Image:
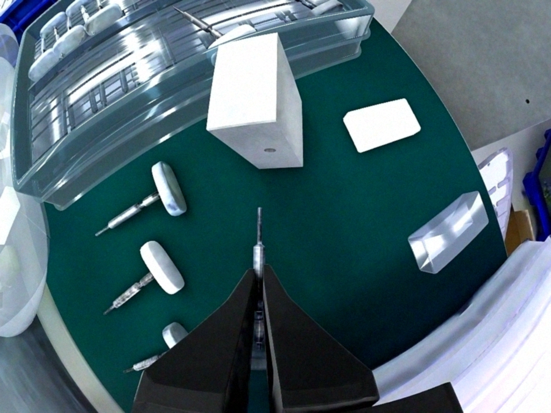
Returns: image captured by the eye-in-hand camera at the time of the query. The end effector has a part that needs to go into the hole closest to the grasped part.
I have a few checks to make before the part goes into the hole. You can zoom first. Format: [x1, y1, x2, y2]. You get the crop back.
[170, 110, 330, 270]
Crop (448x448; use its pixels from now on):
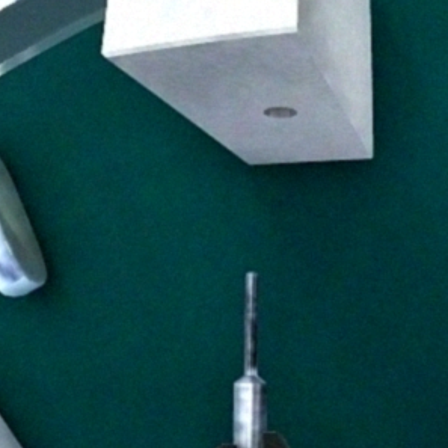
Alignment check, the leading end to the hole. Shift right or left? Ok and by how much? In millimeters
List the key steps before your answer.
Leading end at (252, 272), hole at (280, 112)
Gap along the axis ≈ 29.7 mm
Pushed straight in, it lands at (256, 108)
Its miss has a component of 24.3 px left
Scale that way ≈ 5.49 px/mm
Offset = 24.3 / 5.49 = 4.4 mm
Final answer: Right, 4.4 mm
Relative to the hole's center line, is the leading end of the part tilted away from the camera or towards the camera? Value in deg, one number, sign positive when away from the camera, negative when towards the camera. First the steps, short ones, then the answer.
If it were straight, the part would be seen about 85° from end-on
It's seen about 84° from end-on
Its rear end leans 85 - 84 = 1° towards the camera, so its leading end points away from the camera
Final answer: +1
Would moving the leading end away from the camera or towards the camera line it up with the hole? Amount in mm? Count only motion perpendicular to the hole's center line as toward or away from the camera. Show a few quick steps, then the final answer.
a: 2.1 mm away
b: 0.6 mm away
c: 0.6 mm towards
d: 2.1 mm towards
Leading end at (252, 272), hole at (280, 112)
Gap along the axis ≈ 29.7 mm
Pushed straight in, it lands at (256, 108)
Its miss has a component of 3.8 px towards the camera
Scale that way ≈ 1.77 px/mm
Offset = 3.8 / 1.77 = 2.1 mm
Final answer: a
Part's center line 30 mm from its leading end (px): (249, 445)
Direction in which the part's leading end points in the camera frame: [0.01, -0.99, 0.12]
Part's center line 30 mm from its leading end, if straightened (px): (249, 445)
